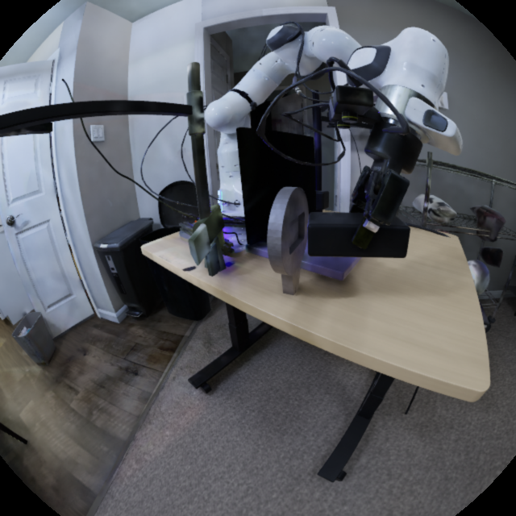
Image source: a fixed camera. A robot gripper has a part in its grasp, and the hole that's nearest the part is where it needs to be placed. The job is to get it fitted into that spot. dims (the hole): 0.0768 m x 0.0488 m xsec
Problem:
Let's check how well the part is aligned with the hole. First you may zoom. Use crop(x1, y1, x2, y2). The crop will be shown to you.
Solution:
crop(250, 100, 460, 310)
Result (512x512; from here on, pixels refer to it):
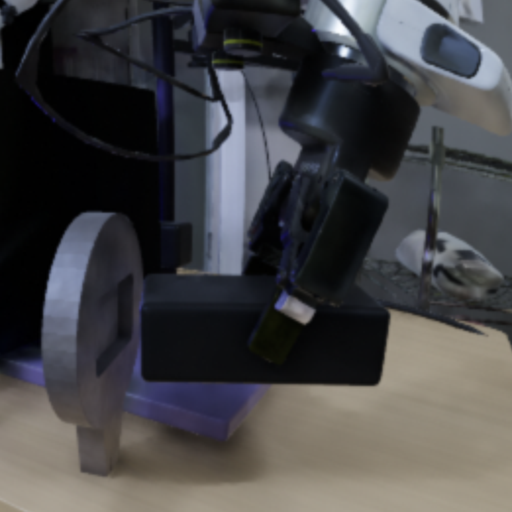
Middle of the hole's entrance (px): (116, 321)
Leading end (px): (142, 324)
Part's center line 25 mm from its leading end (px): (183, 324)
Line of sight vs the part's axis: 88°
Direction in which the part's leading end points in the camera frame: [-0.96, -0.02, 0.26]
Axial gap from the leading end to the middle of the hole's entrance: 19 mm
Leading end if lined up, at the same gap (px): (144, 325)
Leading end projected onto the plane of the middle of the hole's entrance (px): (113, 320)
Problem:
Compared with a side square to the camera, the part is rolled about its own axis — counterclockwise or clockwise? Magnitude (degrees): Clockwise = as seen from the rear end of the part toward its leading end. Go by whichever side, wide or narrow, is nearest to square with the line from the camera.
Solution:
19° counterclockwise
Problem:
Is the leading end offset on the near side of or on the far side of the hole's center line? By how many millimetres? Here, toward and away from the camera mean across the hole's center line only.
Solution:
Hard to tell from this view: somewhere between 16 mm to the near side and 2 mm to the far side. A closer look or another angle would help.
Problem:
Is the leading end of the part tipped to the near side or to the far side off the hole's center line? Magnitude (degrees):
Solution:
11° to the near side
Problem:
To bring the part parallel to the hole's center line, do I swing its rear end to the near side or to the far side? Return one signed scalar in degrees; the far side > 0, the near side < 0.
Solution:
-11
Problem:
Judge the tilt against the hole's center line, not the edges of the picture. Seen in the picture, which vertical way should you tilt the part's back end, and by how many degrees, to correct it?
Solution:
Down, 6°
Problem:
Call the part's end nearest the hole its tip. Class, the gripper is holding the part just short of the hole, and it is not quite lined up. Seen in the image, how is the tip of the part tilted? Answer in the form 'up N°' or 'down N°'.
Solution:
down 6°
